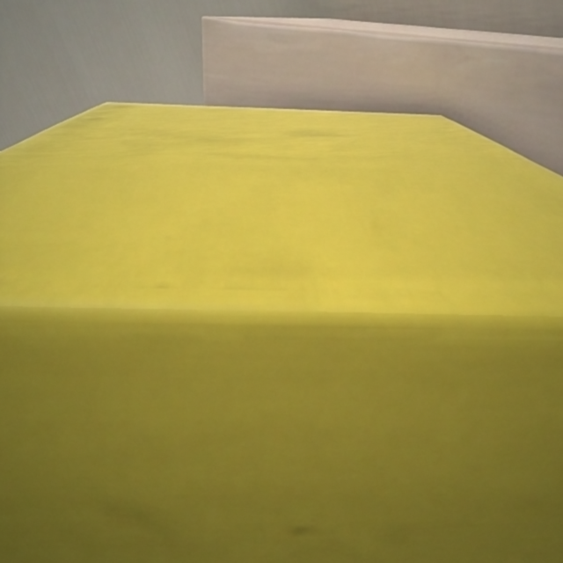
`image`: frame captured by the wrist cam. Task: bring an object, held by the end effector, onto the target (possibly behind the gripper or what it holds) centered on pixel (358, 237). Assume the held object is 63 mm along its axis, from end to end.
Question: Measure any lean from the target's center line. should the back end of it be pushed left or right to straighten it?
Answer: left
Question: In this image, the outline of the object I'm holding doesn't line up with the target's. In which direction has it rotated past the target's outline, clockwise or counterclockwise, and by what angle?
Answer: Counterclockwise, 1.7°.
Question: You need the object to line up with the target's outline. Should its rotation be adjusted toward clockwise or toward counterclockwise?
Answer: It should be adjusted toward clockwise.
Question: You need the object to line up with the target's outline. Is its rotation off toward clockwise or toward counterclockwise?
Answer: It's off toward counterclockwise.
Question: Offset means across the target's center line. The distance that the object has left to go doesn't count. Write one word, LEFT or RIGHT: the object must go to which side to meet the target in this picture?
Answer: RIGHT
